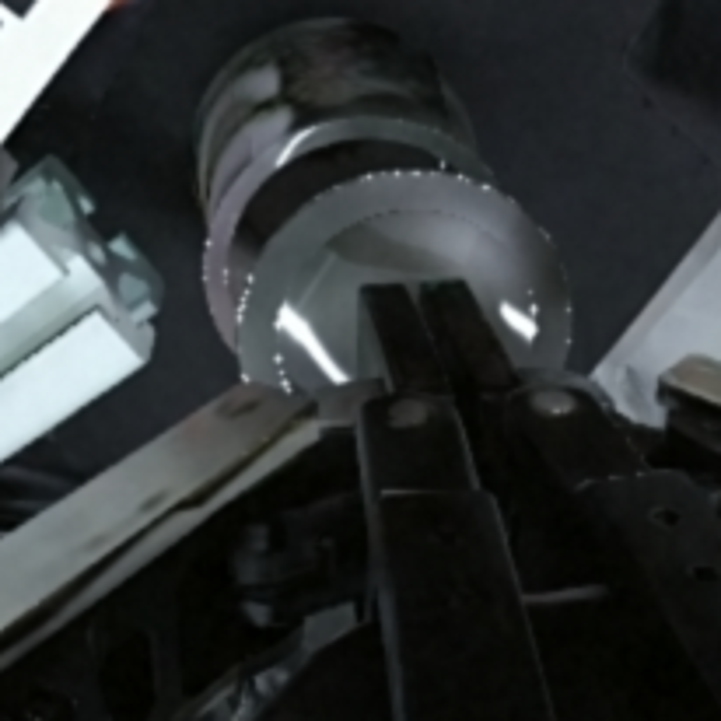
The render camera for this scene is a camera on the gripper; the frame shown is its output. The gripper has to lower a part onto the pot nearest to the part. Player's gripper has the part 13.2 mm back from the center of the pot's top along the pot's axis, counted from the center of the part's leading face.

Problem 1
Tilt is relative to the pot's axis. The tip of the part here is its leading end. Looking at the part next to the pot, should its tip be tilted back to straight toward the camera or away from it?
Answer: Its tip should be tilted back toward the camera.

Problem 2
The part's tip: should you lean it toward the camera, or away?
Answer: toward

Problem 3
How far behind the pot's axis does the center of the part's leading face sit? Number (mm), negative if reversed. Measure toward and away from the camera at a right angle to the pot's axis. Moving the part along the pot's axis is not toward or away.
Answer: 6

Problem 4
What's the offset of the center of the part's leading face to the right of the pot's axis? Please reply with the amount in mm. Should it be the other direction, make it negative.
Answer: 4

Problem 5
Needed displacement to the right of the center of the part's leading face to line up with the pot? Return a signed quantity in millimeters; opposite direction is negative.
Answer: -4
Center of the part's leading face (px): [406, 332]
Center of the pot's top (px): [364, 272]
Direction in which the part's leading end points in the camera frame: [0.08, -0.34, 0.94]
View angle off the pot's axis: 24°
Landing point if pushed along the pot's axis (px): [396, 298]
